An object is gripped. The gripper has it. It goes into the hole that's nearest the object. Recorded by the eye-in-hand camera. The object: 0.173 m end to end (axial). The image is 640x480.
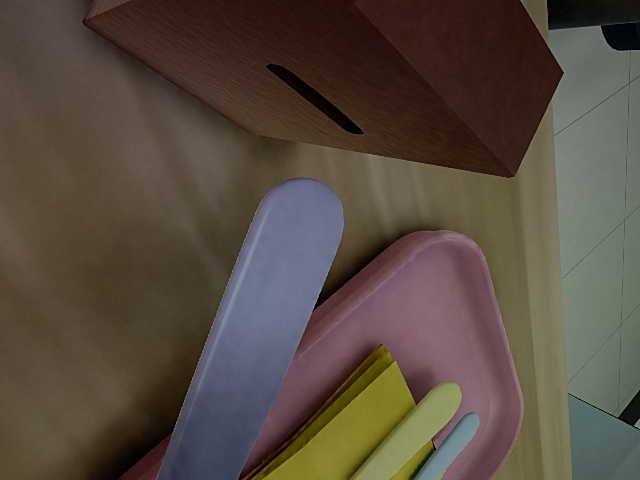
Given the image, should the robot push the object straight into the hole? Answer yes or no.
No. Tilt the object's rear end 3° left and 3° farther from the camera, pivoting on its leading end. Shift the object 7.3 mm left. Then push it straight in.
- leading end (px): [323, 183]
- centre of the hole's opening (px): [319, 102]
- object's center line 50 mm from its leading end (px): [209, 445]
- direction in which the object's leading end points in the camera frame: [0.39, -0.91, 0.10]
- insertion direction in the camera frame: [0.44, -0.90, 0.05]
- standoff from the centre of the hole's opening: 13.4 mm
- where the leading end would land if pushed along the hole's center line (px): [355, 119]
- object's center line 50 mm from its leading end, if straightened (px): [199, 433]
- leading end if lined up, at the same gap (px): [287, 166]
